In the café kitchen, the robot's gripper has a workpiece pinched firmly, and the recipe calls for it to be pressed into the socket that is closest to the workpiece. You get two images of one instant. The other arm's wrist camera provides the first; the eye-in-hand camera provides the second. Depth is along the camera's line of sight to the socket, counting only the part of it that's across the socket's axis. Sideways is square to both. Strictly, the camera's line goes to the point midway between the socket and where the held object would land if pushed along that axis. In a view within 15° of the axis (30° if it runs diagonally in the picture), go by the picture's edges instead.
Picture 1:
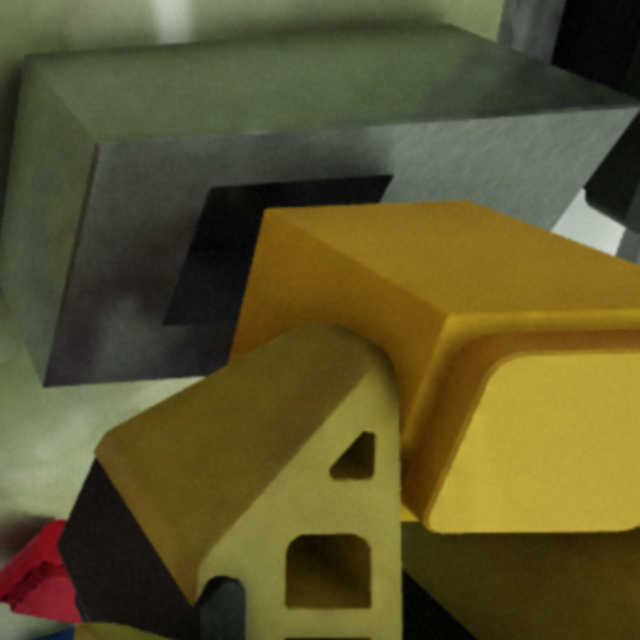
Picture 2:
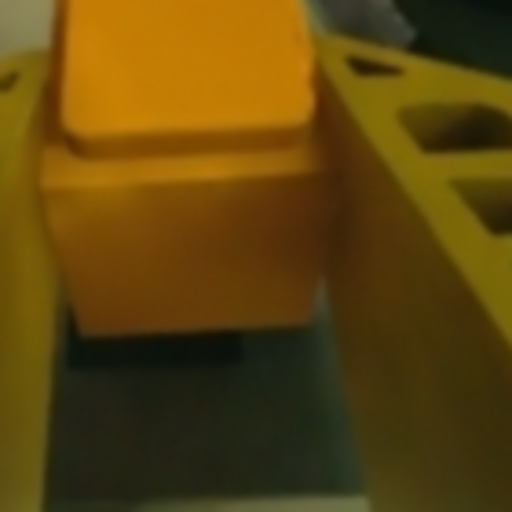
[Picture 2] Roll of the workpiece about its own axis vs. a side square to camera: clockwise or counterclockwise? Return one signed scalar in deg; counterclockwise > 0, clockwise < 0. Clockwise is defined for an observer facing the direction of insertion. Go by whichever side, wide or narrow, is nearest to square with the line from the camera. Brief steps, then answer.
Across its leading end, its midline runs from (83,226) to (290,214)
Square to the camera, that would run from (83,222) to (290,218)
So it's rolled about 2° counterclockwise
Answer: 2
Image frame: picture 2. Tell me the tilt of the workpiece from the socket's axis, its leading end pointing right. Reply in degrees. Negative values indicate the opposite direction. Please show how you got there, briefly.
Leading end at (186,220)
30 mm back along its center line: (182,101)
If it were straight, that would be at (204,150)
The difference has a component of 19.1 px left
At about 8.13 px/mm, that's 19.1 / 8.13 = 2.3 mm
Its back end leans asin(2.3 / 30) = 4° that way, so its leading end points right
Answer: 4
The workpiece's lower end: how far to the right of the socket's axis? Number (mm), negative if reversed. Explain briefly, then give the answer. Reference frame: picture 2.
Leading end at (186,220), socket at (157,253)
Gap along the axis ≈ 13.3 mm
Pushed straight in, it lands at (181,242)
Its miss has a component of 24.4 px right
Scale that way ≈ 5.99 px/mm
Offset = 24.4 / 5.99 = 4.1 mm
Answer: 4.1
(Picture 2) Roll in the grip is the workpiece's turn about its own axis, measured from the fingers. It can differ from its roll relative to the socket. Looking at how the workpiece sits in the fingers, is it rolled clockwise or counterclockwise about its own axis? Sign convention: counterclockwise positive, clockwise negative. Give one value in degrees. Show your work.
Across its leading end, its midline runs from (83,226) to (290,214)
Square in the fingers, that would run from (83,225) to (290,216)
So it's rolled about 1° counterclockwise
Answer: 1
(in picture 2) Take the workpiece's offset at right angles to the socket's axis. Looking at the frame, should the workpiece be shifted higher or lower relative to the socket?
Lower
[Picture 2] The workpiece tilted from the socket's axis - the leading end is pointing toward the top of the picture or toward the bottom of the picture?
down
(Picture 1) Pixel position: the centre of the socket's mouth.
(269,256)
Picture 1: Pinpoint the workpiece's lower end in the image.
(338,291)
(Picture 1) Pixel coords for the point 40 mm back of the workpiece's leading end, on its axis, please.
(550,432)
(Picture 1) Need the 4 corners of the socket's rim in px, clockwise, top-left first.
(210,187), (394,174), (319,315), (162,326)
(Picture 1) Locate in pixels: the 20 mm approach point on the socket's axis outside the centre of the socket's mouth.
(335,324)
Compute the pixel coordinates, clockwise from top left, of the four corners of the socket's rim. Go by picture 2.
(63,158), (242,155), (265,362), (55,369)
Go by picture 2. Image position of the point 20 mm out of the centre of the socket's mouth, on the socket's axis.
(162,219)
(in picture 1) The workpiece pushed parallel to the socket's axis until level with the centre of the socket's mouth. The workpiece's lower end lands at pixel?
(293,248)
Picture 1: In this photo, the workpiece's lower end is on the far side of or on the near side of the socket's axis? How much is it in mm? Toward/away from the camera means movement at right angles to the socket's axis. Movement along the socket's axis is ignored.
far side, 2.1 mm
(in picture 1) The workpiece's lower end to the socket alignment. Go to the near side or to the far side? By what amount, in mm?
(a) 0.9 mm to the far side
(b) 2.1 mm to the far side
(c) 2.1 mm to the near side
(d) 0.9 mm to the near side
c
